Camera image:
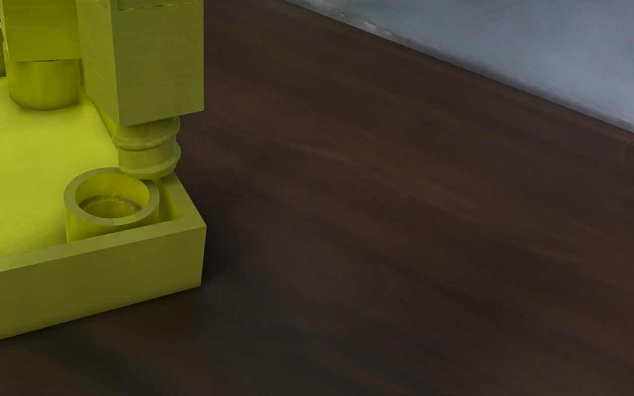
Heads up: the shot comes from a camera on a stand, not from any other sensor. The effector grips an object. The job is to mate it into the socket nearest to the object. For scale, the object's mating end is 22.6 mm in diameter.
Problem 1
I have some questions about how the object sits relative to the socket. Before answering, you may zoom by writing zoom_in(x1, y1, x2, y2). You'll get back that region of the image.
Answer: zoom_in(0, 0, 340, 340)
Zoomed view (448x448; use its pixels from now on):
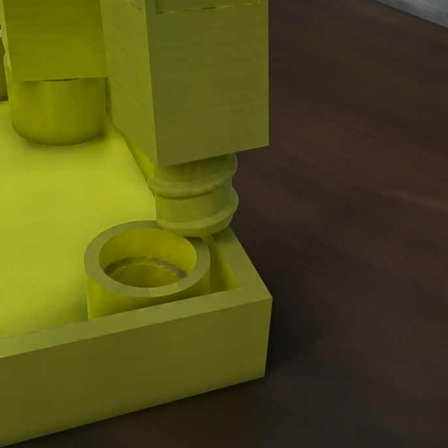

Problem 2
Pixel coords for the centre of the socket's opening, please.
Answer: x=148, y=256

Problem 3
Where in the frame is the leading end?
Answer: x=194, y=219

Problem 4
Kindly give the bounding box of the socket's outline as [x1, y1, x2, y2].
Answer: [98, 228, 196, 287]

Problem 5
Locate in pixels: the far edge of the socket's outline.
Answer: x=149, y=227

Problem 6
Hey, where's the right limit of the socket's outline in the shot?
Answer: x=197, y=257

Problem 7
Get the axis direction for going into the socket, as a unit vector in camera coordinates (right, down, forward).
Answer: [-0.18, 0.77, 0.62]

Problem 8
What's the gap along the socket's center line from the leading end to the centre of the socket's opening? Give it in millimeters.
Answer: 4.0 mm

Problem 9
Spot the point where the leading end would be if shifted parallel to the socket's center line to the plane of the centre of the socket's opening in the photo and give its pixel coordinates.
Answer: x=194, y=230

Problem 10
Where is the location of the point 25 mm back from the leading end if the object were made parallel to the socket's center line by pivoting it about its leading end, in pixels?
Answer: x=196, y=141

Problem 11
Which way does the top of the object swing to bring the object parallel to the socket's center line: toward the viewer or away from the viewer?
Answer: toward

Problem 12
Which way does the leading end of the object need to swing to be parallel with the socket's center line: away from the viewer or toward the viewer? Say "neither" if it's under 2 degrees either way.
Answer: away

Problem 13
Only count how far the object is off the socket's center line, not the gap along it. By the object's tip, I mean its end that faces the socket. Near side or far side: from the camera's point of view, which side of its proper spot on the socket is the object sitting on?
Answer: Far side

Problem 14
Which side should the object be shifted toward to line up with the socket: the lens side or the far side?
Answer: the lens side

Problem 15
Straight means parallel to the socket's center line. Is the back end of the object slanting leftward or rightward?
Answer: It slants leftward.

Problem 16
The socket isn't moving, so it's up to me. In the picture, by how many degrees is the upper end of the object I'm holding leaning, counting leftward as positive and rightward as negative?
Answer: 4°

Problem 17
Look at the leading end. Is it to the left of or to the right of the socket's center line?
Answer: right
